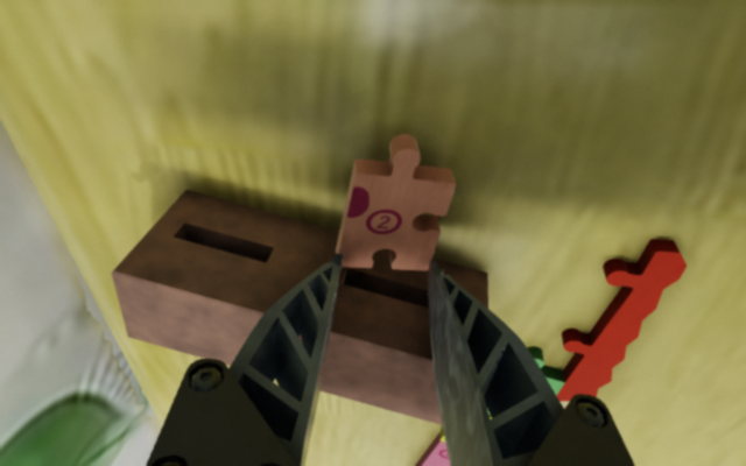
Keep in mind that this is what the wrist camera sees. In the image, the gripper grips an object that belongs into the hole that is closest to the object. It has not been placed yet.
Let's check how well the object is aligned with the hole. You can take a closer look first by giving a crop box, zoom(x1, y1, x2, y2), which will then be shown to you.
zoom(260, 100, 510, 350)
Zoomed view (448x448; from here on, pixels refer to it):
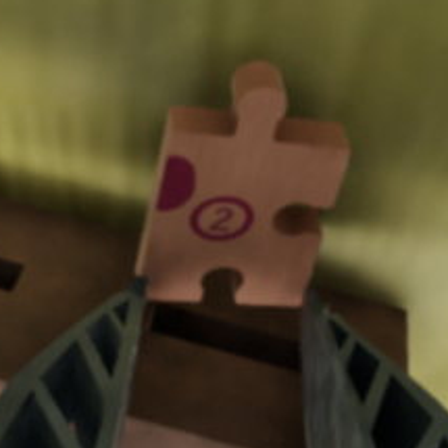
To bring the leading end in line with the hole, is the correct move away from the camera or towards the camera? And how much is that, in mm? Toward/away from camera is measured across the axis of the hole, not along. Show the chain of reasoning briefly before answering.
Leading end at (217, 289), hole at (232, 338)
Gap along the axis ≈ 8.6 mm
Pushed straight in, it lands at (208, 321)
Its miss has a component of 8.4 px away from the camera
Scale that way ≈ 3.87 px/mm
Offset = 8.4 / 3.87 = 2.2 mm
=> 2.2 mm towards
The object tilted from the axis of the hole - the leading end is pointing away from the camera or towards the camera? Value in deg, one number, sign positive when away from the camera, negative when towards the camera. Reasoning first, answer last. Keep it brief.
If it were straight, the object would be seen about 46° from end-on
It's seen about 41° from end-on
Its tail end leans 46 - 41 = 5° towards the camera, so its leading end points away from the camera
=> 5
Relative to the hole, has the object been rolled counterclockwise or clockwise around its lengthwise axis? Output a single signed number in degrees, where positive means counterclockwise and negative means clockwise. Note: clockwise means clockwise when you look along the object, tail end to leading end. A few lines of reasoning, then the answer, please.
Across its leading end, its midline runs from (134, 285) to (297, 293)
Matched to the hole, that would run from (137, 266) to (298, 313)
So it's rolled about 17° counterclockwise
=> 17
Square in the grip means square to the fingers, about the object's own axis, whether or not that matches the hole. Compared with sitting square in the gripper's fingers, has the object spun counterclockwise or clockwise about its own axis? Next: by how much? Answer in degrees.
8° counterclockwise
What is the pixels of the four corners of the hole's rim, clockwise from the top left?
(155, 301), (316, 346), (313, 376), (146, 329)
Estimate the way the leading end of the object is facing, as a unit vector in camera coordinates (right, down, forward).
[-0.19, 0.67, 0.72]
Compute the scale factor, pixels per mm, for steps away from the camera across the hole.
3.9
